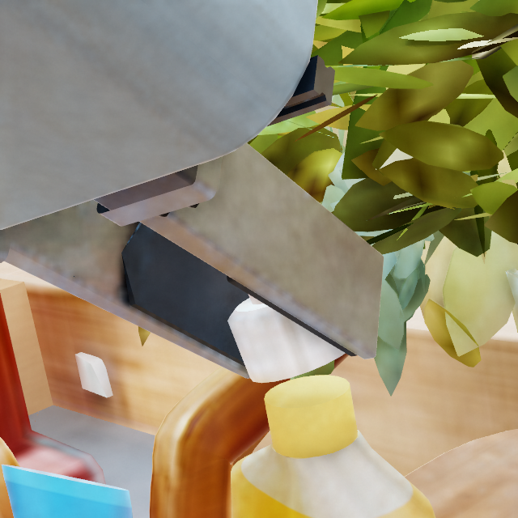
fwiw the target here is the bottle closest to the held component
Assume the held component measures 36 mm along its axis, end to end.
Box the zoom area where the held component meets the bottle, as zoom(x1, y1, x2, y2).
zoom(200, 280, 400, 480)
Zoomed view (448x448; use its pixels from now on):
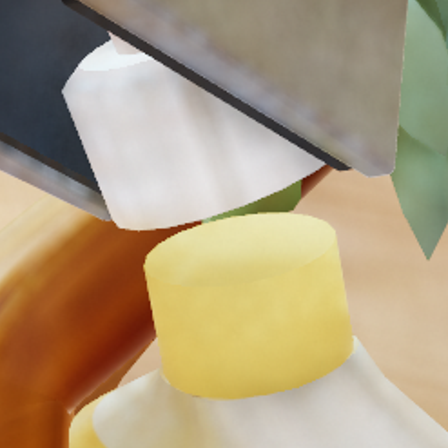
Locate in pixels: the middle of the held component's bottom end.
(232, 174)
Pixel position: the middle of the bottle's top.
(239, 248)
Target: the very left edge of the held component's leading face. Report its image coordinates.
(112, 219)
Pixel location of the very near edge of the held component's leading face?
(237, 208)
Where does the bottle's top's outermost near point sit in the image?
(245, 283)
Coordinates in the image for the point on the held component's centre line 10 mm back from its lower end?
(203, 98)
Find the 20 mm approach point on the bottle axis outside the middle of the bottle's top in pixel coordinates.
(213, 102)
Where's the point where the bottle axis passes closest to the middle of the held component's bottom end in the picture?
(219, 135)
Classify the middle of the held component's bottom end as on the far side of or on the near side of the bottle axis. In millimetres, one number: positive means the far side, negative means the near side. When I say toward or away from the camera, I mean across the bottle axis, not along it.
-16.5
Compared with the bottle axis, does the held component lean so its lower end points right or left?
Right
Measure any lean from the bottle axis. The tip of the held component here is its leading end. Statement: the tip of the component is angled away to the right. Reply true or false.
true
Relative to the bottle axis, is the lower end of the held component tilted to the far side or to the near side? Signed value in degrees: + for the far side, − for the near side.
-4
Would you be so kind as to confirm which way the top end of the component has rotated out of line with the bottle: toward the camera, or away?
Away
